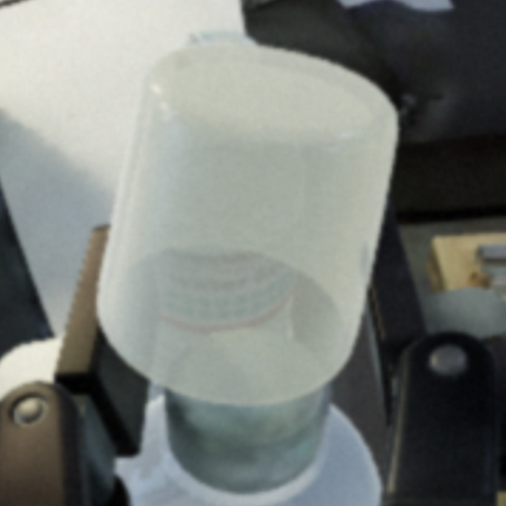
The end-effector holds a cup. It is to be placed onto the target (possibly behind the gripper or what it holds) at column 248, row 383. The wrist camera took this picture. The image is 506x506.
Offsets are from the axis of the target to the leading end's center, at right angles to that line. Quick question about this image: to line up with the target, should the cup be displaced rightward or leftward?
It should be displaced rightward.
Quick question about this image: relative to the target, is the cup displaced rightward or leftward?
It's displaced leftward.
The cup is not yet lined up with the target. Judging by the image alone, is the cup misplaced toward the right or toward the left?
Toward the left
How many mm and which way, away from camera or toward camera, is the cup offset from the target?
3.8 mm away from the camera.
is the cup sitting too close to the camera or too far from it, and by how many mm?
too far from the camera, 3.8 mm
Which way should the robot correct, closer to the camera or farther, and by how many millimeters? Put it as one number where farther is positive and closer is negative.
-3.8 mm
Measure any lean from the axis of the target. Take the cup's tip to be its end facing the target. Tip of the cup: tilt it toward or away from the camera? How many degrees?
Away, 8°
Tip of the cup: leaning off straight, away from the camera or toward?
Toward
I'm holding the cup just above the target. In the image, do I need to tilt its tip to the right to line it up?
Yes
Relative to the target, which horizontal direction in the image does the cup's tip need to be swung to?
Right
